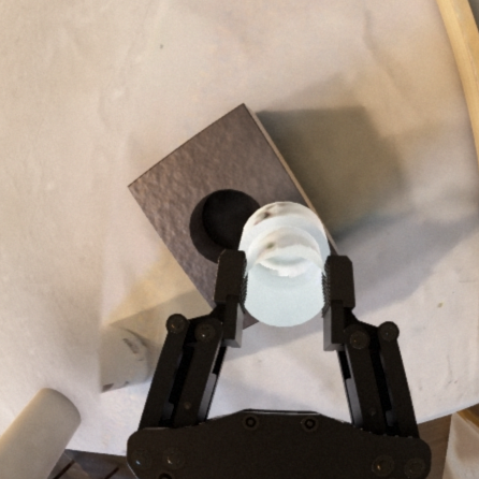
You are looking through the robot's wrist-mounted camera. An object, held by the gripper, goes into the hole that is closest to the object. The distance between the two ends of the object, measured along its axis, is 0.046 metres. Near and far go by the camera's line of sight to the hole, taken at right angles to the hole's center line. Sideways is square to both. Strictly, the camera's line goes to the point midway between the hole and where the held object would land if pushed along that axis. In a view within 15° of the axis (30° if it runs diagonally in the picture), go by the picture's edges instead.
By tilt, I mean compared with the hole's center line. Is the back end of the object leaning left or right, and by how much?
Right, 3.6°

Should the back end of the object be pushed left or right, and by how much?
Left, 3.6°

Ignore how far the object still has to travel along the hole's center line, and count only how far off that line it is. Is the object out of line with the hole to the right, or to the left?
right

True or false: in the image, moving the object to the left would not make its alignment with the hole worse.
True

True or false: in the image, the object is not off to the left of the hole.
True

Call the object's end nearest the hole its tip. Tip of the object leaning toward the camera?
Yes
